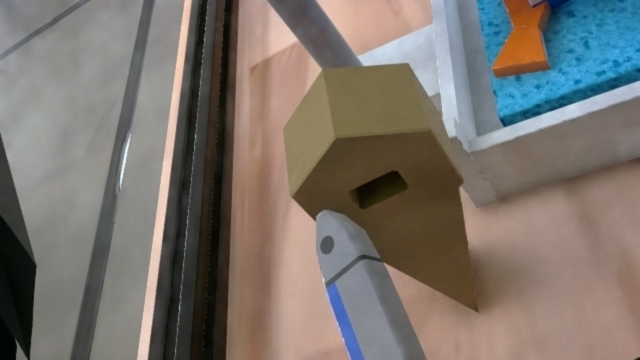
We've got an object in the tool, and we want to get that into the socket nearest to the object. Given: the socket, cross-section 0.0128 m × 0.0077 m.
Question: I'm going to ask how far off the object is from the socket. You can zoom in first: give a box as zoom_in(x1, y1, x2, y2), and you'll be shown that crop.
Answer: zoom_in(210, 90, 480, 360)
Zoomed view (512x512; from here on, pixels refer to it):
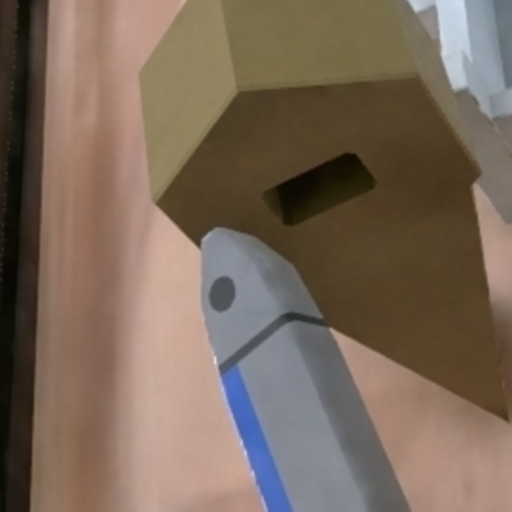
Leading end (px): (226, 236)
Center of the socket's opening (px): (319, 190)
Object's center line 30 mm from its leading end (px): (321, 472)
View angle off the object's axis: 58°
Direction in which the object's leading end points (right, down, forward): [-0.31, -0.76, 0.57]
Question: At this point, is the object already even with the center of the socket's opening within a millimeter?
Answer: No
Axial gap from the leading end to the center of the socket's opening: 7.9 mm
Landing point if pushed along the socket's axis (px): (219, 186)
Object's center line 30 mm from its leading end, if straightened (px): (262, 467)
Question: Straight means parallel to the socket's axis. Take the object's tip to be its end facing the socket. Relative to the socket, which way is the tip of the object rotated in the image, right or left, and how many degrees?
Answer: Left, 11 degrees
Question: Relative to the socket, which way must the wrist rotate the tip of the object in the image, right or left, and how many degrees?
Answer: Right, 11 degrees
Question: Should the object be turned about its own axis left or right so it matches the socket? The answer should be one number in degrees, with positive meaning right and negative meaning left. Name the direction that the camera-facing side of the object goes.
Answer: 18
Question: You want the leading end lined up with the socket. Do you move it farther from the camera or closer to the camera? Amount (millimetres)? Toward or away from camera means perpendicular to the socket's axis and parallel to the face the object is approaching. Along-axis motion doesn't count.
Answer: Farther, 3.9 mm
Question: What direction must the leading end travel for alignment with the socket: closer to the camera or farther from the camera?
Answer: Farther
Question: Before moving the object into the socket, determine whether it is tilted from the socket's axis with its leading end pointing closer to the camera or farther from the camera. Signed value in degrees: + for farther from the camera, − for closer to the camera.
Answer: -9
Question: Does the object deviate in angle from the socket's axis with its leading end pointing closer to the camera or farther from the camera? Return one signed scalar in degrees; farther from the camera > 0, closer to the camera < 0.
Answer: -9
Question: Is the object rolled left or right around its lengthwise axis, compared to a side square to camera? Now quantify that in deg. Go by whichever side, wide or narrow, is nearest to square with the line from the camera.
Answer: Left, 34°
